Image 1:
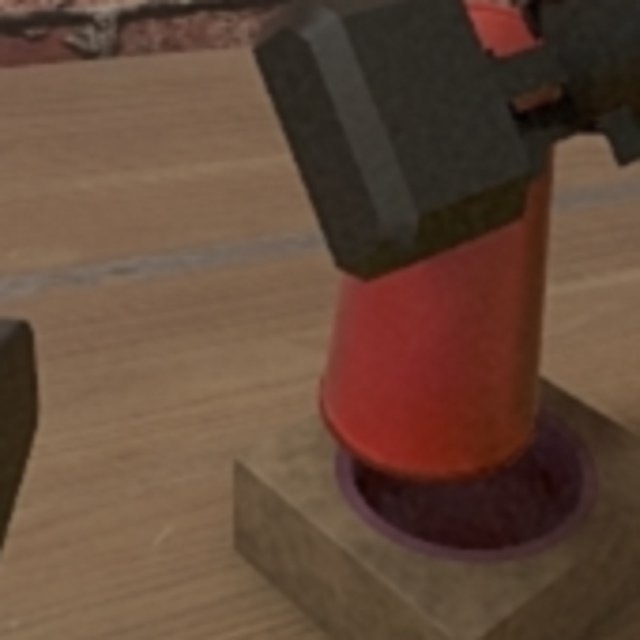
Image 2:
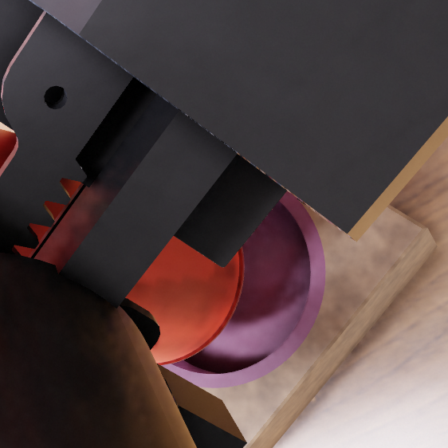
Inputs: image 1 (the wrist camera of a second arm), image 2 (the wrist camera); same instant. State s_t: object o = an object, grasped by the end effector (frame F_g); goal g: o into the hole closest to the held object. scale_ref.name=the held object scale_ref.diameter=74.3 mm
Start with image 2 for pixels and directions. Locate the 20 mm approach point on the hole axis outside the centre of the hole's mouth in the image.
(189, 267)
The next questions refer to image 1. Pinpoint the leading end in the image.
(428, 403)
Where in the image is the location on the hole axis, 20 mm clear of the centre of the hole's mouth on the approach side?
(471, 418)
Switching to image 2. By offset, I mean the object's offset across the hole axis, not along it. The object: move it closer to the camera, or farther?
Closer
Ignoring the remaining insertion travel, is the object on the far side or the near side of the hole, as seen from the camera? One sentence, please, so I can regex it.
It is on the far side.
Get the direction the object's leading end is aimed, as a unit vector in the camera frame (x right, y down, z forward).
[0.50, 0.10, 0.86]
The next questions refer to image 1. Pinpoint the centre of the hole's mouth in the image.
(466, 465)
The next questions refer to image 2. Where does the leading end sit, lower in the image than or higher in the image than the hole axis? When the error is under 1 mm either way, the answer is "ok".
lower
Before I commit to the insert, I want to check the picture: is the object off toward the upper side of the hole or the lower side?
It's off toward the lower side in the picture.
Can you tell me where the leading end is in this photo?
(150, 268)
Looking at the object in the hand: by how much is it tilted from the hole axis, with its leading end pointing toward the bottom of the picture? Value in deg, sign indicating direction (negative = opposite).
-2.6
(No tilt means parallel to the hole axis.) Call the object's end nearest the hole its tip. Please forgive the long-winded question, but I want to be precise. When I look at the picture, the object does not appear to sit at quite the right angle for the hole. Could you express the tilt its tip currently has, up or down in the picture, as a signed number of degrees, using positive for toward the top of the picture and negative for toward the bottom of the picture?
+2.6°
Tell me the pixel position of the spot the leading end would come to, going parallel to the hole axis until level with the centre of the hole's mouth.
(175, 275)
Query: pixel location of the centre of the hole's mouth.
(209, 274)
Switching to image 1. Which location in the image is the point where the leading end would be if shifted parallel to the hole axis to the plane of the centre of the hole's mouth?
(424, 460)
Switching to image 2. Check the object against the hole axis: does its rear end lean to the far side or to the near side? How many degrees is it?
3.2° to the near side
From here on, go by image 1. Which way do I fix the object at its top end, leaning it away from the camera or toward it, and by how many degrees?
Away from the camera, 3.6°
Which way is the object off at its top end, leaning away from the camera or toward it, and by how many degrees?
Toward the camera, 3.6°
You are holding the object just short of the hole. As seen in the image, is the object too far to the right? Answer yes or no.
No
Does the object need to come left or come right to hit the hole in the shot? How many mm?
Right, 14.8 mm
